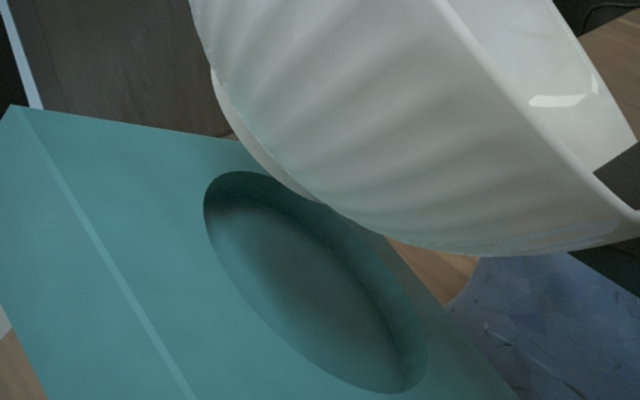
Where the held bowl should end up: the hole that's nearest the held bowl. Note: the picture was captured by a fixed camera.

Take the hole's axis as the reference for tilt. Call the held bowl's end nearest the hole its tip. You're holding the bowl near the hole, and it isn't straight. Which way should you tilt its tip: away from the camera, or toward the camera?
toward
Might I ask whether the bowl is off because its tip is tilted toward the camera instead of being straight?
No
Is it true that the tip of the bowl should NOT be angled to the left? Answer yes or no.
yes
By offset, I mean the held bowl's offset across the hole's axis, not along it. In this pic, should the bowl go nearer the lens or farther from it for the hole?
Nearer
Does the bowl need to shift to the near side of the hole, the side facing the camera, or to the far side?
near
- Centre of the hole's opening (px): [322, 270]
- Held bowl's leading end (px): [291, 117]
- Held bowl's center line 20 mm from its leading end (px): [343, 74]
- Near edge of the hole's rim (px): [283, 340]
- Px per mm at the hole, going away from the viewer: 1.6
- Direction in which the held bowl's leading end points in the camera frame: [-0.70, 0.49, 0.51]
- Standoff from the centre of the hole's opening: 24.9 mm
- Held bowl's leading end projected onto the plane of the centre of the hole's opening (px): [240, 179]
